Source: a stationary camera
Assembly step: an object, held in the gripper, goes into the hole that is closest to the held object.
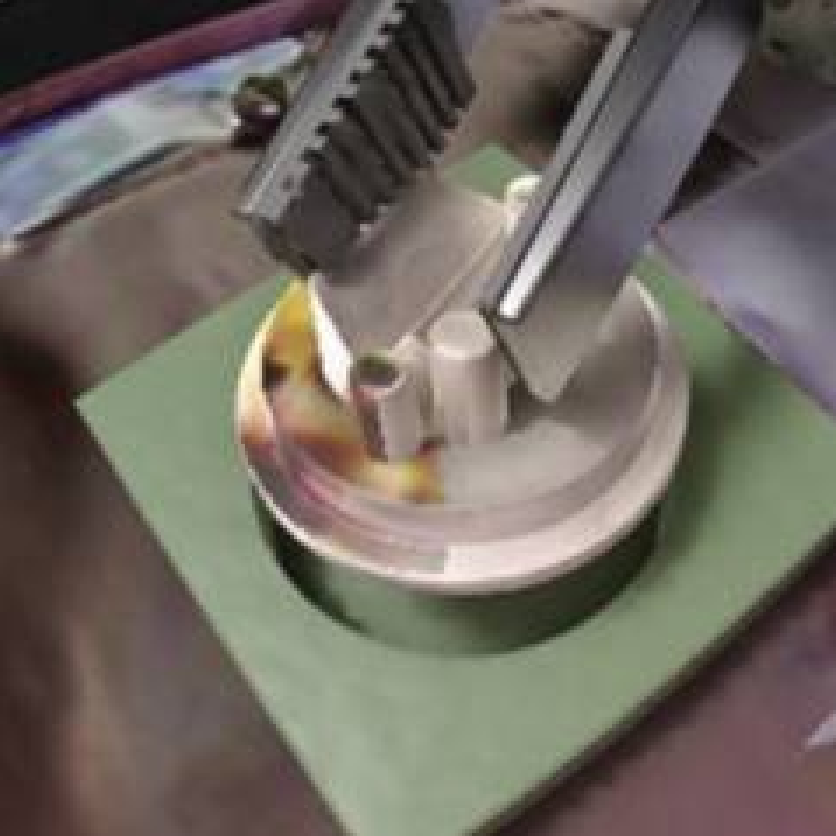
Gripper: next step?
Tilt the object's back end 4° closer to the camera, pivoting on its leading end. Then slide it straight in.

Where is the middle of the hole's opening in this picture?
(462, 447)

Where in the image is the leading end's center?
(461, 392)

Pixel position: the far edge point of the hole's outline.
(449, 283)

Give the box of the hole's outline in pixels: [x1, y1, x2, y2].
[250, 283, 676, 656]

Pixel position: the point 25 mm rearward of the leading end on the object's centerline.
(449, 270)

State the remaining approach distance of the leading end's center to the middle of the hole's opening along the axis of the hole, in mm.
14.5 mm

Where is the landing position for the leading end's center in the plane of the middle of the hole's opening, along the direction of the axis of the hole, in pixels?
(465, 442)

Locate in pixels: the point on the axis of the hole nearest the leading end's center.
(458, 397)

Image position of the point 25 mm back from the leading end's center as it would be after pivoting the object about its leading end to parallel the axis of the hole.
(453, 280)
